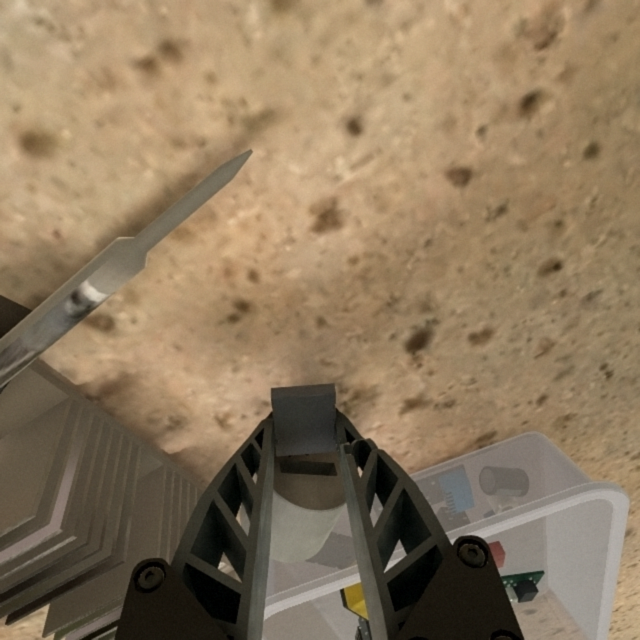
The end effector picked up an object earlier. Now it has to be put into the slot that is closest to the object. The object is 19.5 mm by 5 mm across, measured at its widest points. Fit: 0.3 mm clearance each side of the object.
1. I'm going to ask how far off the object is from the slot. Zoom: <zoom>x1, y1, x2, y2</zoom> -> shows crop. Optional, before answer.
<zoom>220, 350, 390, 520</zoom>
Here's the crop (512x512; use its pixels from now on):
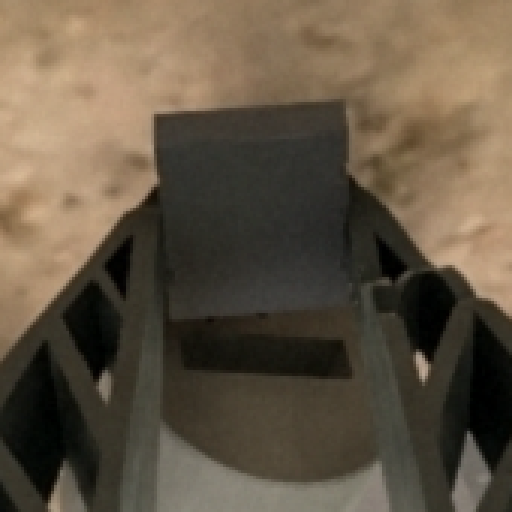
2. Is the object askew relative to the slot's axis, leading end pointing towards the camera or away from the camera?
Away
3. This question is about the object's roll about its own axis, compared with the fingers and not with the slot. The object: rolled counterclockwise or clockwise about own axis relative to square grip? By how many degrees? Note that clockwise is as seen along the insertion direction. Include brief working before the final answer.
Across its leading end, its midline runs from (200,321) to (317,311)
Square in the fingers, that would run from (200,320) to (317,312)
So it's rolled about 1° counterclockwise
=> 1° counterclockwise
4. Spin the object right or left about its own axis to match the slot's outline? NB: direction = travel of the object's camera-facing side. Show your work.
Across its leading end, its midline runs from (200,321) to (317,311)
Matched to the slot, that would run from (201,326) to (316,306)
So it's rolled about 6° left
=> Right
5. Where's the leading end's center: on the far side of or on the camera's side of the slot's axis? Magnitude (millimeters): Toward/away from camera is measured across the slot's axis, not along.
1.6 mm to the far side
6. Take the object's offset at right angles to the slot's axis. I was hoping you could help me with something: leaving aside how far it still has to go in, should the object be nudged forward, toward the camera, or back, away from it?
forward
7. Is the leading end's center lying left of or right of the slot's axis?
Left
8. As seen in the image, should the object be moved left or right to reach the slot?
Right
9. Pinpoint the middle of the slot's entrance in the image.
(266,354)
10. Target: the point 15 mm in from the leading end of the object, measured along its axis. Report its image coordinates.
(254,218)
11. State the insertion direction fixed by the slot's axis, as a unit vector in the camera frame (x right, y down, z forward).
[-0.32, 0.81, 0.49]
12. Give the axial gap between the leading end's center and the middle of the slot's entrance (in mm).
3.2
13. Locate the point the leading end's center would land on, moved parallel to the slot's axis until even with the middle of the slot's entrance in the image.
(250,335)
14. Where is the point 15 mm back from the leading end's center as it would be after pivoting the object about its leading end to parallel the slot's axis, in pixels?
(302,220)
